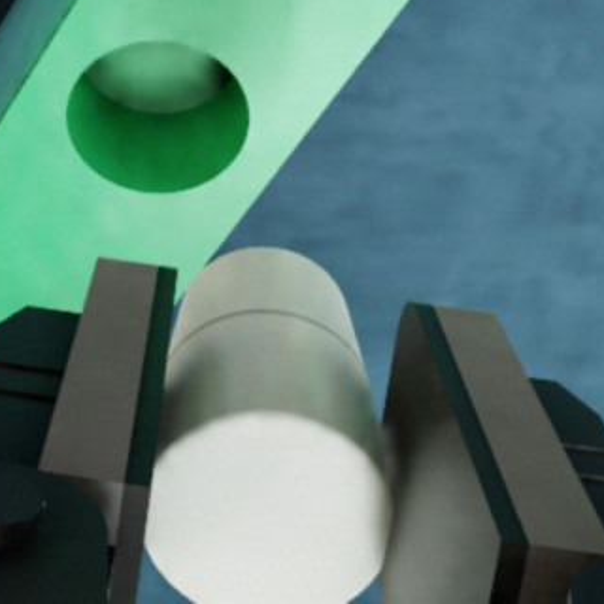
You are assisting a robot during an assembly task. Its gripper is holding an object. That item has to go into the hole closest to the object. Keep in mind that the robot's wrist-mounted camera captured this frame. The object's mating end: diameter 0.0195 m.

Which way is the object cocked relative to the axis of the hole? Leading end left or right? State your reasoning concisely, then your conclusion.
Leading end at (263,319)
30 mm back along its center line: (265,523)
If it were straight, that would be at (282,575)
The difference has a component of 16.2 px left
At about 12.6 px/mm, that's 16.2 / 12.6 = 1.3 mm
Its back end leans asin(1.3 / 30) = 2° that way, so its leading end points right
=> right

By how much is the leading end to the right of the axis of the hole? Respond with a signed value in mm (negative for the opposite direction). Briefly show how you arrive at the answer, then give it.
Leading end at (263,319), hole at (157,119)
Gap along the axis ≈ 32.4 mm
Pushed straight in, it lands at (250,134)
Its miss has a component of 92.2 px right
Scale that way ≈ 8.35 px/mm
Offset = 92.2 / 8.35 = 11.0 mm
=> 11.0

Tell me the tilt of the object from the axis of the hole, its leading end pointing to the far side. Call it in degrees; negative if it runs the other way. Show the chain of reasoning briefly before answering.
If it were straight, the object would be seen about 42° from end-on
It's seen about 32° from end-on
Its back end leans 42 - 32 = 10° to the near side, so its leading end points to the far side
=> 10

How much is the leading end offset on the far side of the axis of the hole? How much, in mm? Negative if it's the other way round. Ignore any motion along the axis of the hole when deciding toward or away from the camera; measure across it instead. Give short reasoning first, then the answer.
Leading end at (263,319), hole at (157,119)
Gap along the axis ≈ 32.4 mm
Pushed straight in, it lands at (250,134)
Its miss has a component of 16.6 px to the far side
Scale that way ≈ 6.94 px/mm
Offset = 16.6 / 6.94 = 2.4 mm
=> 2.4
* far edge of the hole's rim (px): (160,193)
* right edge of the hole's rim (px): (249,117)
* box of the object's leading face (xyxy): [178, 243, 349, 392]
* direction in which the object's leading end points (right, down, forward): [0.09, -0.32, 0.94]
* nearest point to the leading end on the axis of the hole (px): (151,301)
